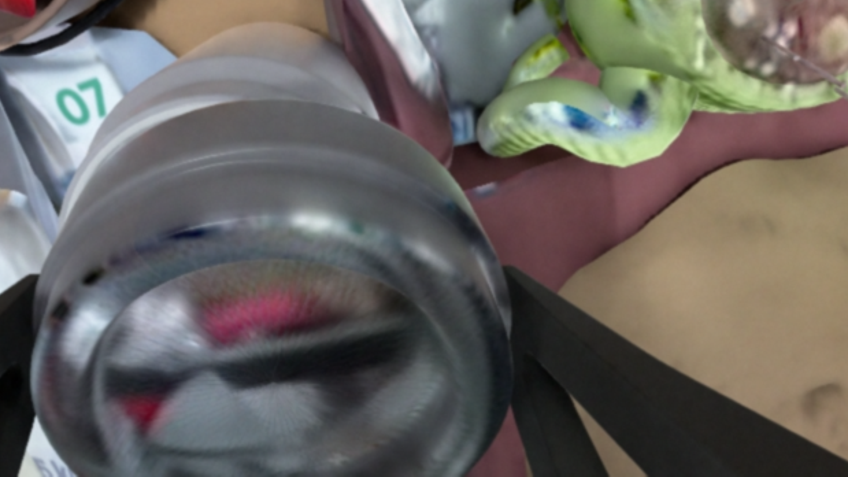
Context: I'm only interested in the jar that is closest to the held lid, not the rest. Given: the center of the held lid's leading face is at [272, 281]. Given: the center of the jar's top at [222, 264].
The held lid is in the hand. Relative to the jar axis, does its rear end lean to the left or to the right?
Right

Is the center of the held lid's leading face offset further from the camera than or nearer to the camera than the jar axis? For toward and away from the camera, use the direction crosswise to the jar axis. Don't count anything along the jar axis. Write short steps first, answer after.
Leading end at [272, 281], jar at [222, 264]
Gap along the axis ≈ 13.4 mm
Pushed straight on, it lands at [277, 249]
Its miss has a component of 28.4 px nearer to the camera
Scale that way ≈ 3.93 px/mm
Offset = 28.4 / 3.93 = 7.2 mm
=> Nearer

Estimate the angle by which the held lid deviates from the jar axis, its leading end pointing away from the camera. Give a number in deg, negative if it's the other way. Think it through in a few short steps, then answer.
If it were straight, the held lid would be seen about 32° from end-on
It's seen about 44° from end-on
Its rear end leans 44 - 32 = 12° further from the camera, so its leading end points nearer to the camera
=> -12

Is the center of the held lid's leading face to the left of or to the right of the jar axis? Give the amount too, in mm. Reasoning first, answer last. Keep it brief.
Leading end at [272, 281], jar at [222, 264]
Gap along the axis ≈ 13.4 mm
Pushed straight on, it lands at [277, 249]
Its miss has a component of 49.5 px to the right
Scale that way ≈ 4.33 px/mm
Offset = 49.5 / 4.33 = 11.4 mm
=> Right, 11.4 mm

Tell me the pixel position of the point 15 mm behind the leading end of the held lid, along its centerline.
[272, 342]

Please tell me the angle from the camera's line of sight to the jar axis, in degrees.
31°

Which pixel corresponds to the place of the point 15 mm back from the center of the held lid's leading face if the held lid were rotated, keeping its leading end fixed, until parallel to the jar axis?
[265, 327]

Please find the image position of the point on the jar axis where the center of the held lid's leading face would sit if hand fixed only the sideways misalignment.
[211, 297]
